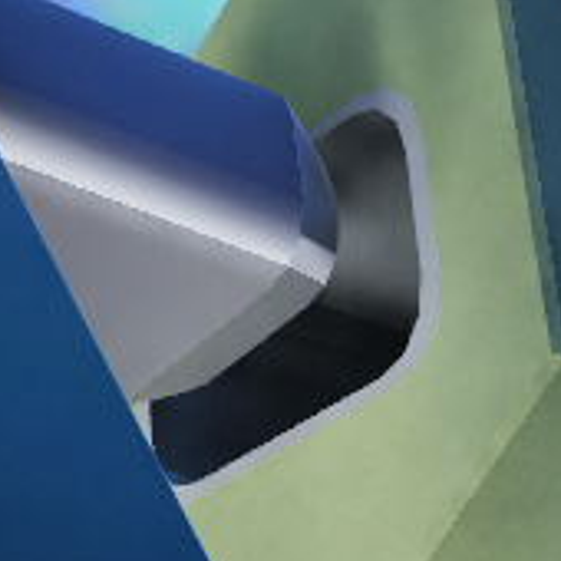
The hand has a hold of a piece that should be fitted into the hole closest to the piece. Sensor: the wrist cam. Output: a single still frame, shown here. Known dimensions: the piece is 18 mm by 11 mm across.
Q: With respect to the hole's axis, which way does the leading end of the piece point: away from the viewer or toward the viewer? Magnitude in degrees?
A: Toward, 2°
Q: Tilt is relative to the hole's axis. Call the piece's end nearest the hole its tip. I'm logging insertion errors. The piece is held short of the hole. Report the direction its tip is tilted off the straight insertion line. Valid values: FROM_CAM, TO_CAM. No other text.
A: TO_CAM
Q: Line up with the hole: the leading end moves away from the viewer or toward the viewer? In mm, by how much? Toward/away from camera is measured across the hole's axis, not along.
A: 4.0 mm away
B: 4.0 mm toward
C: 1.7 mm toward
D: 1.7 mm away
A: D
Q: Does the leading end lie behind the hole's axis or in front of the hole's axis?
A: In front
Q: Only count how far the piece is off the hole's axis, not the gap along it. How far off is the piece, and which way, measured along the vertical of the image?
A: 0.7 mm toward the top
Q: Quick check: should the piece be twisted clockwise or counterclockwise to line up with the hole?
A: clockwise
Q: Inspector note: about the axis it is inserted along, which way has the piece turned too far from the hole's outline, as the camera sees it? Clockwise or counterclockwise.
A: counterclockwise
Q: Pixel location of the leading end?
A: (248, 277)
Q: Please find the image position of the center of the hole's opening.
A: (273, 300)
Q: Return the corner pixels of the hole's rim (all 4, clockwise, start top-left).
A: (142, 258), (397, 83), (430, 349), (153, 507)
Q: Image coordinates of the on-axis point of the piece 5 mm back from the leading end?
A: (167, 247)
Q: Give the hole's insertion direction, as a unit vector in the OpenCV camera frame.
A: [0.81, 0.33, 0.49]
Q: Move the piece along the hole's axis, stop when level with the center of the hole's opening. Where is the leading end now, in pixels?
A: (295, 292)
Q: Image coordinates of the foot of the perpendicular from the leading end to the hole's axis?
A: (226, 284)
